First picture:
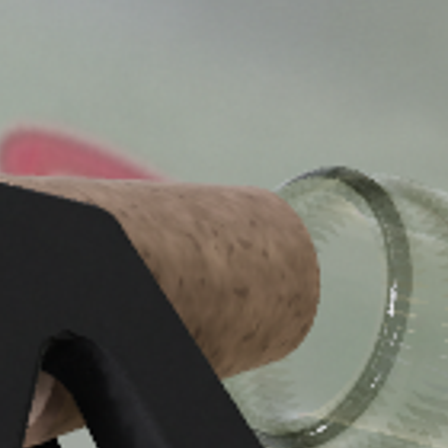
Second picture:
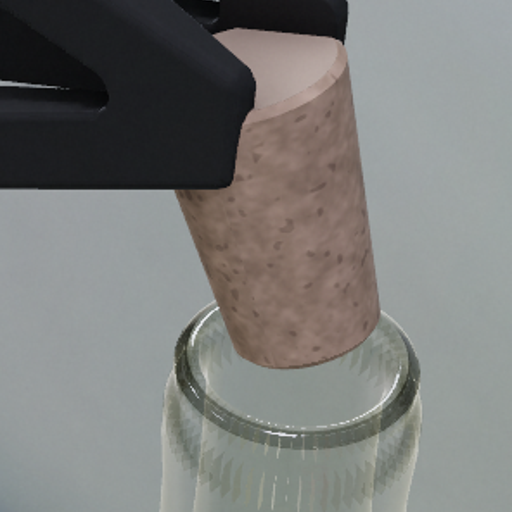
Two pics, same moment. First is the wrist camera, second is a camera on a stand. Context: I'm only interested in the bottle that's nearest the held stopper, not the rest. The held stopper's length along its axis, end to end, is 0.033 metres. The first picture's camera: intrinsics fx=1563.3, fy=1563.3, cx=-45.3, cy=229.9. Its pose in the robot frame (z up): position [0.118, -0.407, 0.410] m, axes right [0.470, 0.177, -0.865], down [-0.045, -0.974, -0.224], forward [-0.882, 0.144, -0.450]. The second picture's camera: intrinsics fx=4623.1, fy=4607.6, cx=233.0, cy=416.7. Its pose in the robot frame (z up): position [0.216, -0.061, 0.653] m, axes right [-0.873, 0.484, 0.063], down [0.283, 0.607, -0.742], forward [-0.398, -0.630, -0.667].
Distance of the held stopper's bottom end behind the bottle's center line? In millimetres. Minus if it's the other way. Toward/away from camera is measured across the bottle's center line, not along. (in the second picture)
-1.6
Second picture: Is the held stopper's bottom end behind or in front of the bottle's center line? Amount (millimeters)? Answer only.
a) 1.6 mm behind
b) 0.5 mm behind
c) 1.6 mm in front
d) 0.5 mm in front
c
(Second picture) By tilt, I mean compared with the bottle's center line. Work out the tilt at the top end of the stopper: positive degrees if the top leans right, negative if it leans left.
-17.1°
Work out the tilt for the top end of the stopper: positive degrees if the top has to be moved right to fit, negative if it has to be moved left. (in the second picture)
+17.1°
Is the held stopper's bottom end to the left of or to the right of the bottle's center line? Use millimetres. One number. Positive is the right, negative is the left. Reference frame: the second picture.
0.8
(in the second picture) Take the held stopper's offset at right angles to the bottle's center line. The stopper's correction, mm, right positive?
-0.8 mm
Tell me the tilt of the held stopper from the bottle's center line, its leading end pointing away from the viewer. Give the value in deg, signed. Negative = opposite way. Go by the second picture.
-10.4
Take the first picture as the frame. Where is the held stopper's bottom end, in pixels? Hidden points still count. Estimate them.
(255, 274)
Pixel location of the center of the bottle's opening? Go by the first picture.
(294, 303)
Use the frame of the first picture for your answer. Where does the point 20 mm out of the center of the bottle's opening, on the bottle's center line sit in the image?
(121, 258)
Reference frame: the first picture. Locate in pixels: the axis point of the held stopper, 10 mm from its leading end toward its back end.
(180, 285)
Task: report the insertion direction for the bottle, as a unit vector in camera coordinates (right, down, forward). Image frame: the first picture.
[0.86, 0.22, 0.45]
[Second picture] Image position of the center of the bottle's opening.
(298, 357)
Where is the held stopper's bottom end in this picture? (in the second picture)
(308, 333)
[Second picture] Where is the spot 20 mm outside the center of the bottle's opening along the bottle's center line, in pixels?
(311, 220)
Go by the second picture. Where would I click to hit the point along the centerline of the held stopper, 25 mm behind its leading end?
(258, 137)
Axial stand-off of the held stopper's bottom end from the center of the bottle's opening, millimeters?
5.1 mm
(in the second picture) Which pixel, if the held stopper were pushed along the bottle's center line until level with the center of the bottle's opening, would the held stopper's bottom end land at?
(304, 367)
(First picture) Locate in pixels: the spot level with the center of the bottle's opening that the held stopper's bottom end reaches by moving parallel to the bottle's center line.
(297, 285)
